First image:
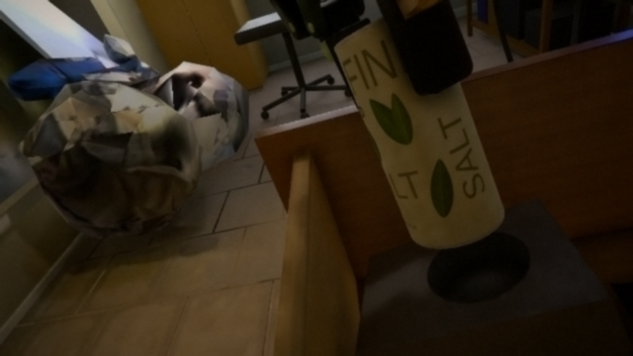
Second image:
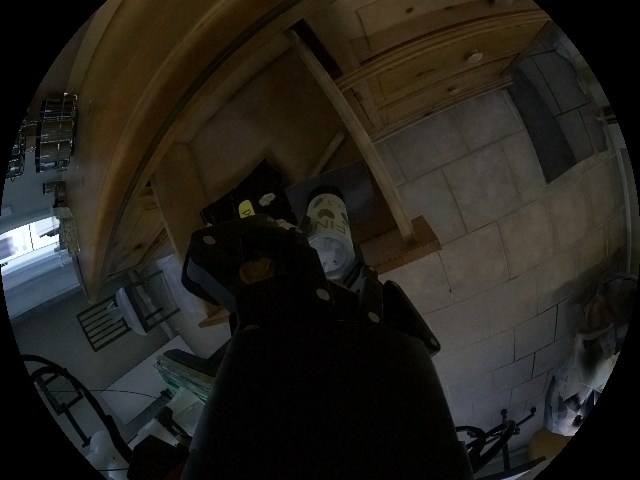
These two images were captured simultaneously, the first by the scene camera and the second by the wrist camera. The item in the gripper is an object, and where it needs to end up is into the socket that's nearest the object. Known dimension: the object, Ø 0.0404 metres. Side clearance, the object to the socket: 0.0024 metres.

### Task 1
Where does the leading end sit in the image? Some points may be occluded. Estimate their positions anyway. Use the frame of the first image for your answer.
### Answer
[456, 225]

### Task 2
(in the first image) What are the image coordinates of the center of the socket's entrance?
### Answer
[474, 264]

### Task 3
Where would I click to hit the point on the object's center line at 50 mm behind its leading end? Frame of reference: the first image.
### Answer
[417, 122]

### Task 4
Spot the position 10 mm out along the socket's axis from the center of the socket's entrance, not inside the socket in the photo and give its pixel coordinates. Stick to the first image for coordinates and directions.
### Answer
[465, 247]

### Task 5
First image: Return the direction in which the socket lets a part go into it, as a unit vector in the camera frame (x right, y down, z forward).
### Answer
[0.52, 0.81, 0.26]

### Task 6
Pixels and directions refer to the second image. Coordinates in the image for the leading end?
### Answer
[326, 210]

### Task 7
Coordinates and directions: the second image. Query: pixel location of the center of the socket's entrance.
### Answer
[325, 204]

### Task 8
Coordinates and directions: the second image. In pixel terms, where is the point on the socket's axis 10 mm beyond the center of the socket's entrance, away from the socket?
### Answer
[326, 206]

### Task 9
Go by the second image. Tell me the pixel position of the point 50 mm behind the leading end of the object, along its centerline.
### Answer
[326, 231]

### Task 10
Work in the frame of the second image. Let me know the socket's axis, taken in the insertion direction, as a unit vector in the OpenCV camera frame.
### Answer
[-0.01, -0.35, 0.94]

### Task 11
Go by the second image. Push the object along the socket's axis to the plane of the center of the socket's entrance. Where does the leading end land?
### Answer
[326, 207]

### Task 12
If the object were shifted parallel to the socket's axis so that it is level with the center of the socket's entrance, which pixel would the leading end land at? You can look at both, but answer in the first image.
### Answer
[474, 259]

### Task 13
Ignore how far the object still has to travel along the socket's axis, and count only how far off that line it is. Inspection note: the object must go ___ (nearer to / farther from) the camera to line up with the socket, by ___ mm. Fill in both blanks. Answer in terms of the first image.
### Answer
Nearer to, 3 mm

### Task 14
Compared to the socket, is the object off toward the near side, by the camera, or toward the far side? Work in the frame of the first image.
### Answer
Toward the far side, 3 mm.

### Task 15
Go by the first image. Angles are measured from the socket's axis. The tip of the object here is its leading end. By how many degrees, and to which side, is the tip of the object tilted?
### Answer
6° to the left

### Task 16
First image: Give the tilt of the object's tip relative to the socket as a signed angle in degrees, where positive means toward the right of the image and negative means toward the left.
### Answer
-6°

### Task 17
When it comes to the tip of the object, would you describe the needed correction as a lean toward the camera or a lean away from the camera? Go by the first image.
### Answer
Away
